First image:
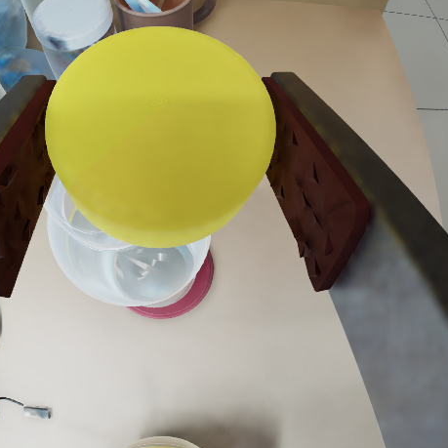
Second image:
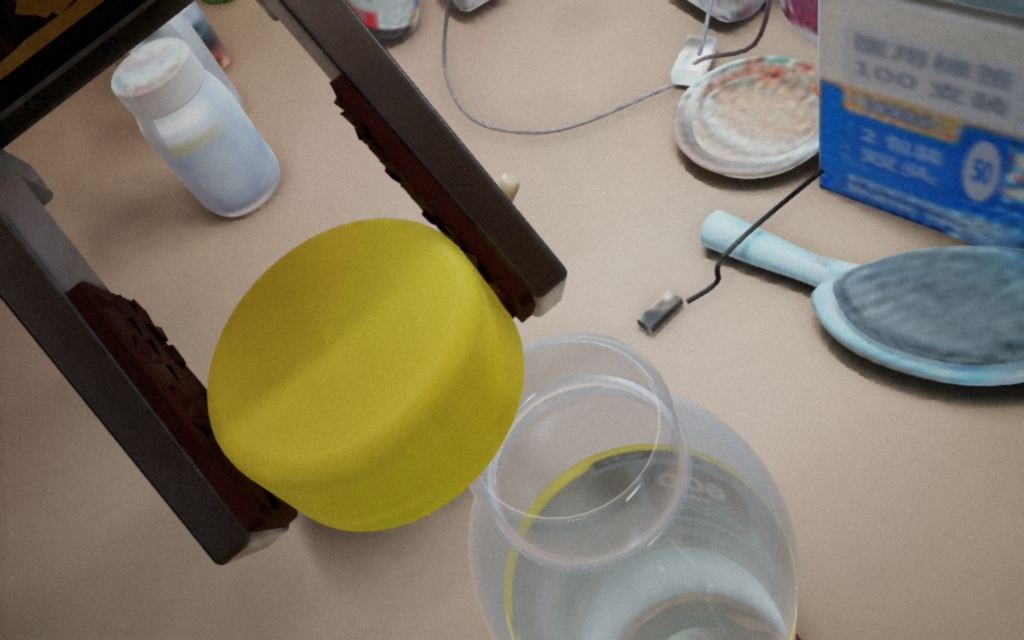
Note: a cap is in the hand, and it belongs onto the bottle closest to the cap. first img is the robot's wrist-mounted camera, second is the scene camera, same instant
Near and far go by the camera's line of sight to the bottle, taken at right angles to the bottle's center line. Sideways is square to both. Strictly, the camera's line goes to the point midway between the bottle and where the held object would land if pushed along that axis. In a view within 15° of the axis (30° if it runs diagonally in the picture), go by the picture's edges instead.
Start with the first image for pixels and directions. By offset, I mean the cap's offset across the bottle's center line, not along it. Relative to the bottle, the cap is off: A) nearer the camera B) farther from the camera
A

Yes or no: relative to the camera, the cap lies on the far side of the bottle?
No

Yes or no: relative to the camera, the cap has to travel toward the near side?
No

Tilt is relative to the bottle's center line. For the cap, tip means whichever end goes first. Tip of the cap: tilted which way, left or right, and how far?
4° to the left

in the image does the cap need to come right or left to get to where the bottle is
left

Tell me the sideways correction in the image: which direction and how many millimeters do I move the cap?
Left, 15.3 mm

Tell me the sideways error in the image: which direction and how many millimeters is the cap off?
Right, 15.3 mm

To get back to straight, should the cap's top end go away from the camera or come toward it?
Away

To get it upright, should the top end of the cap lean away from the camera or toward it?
away

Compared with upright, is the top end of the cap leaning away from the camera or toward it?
toward
